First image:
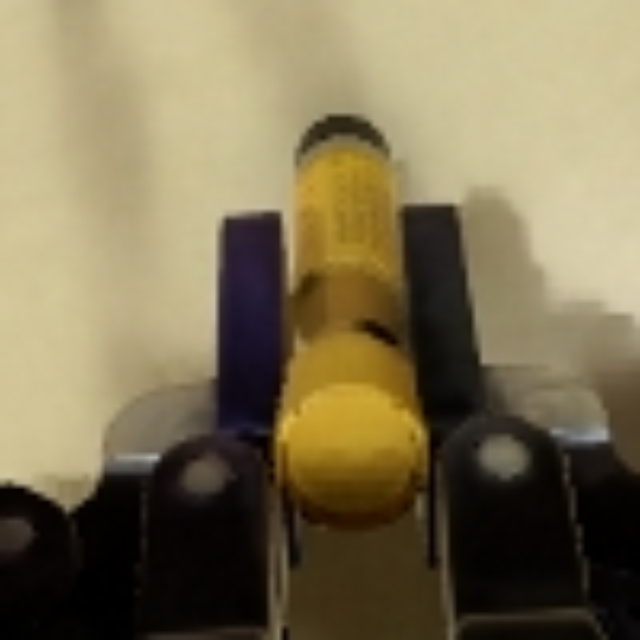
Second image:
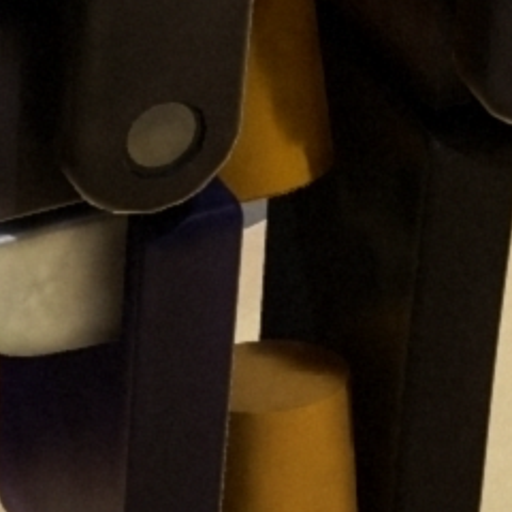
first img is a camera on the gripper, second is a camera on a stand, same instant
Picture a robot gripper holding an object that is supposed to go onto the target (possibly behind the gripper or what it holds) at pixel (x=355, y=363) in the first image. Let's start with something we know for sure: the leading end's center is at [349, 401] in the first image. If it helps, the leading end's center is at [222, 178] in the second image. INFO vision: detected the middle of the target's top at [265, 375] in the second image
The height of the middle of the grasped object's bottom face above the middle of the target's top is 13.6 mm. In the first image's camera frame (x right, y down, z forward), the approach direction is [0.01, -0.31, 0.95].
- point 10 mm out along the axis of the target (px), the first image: [357, 408]
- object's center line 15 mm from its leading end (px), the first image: [350, 459]
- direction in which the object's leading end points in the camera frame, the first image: [0.03, -0.17, 0.99]
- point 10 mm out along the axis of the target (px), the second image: [257, 240]
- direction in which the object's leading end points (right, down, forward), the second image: [0.12, 0.95, 0.28]
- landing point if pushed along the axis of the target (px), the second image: [233, 361]
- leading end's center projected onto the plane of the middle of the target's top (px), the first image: [346, 340]
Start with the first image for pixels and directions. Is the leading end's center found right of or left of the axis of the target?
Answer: left
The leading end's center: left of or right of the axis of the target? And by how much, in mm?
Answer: left, 1 mm
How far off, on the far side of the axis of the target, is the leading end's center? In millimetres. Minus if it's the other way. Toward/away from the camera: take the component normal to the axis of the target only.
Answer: -3
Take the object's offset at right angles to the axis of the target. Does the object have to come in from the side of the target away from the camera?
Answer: No
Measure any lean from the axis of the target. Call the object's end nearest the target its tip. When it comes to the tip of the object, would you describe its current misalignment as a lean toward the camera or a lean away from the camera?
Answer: Away
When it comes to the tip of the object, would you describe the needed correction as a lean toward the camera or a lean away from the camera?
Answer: Toward
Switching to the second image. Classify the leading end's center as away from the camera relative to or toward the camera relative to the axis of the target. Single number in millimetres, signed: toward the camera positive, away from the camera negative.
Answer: -2
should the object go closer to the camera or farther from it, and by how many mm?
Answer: closer to the camera, 2 mm
